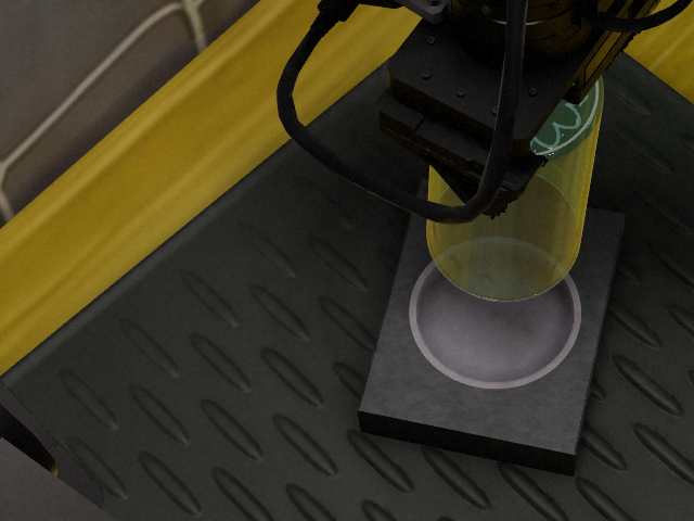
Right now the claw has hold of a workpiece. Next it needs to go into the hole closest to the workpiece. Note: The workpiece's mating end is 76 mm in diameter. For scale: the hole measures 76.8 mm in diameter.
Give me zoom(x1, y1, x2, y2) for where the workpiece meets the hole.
zoom(264, 91, 694, 521)
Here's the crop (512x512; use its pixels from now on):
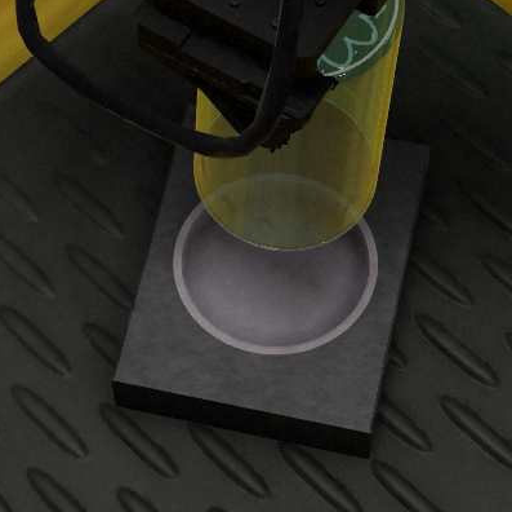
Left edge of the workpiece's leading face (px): [193, 166]
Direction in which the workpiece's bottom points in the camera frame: [0.03, 0.44, 0.90]
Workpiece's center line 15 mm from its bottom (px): [287, 151]
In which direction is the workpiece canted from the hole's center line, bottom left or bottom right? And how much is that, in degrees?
2.6 degrees left
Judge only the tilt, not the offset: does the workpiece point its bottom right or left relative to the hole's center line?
Left
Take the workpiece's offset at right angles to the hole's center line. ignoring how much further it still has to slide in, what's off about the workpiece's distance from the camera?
it's too far
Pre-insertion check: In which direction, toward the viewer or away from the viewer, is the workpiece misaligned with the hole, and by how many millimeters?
Away from the viewer, 38 mm
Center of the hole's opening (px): [275, 261]
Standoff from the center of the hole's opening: 10 mm
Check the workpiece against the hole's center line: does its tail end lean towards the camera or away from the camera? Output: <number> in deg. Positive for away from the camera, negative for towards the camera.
-3.1
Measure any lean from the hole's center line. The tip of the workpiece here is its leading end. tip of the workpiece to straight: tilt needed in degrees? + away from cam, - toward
-3.1°
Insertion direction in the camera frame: [0.08, 0.49, 0.87]
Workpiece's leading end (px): [285, 168]
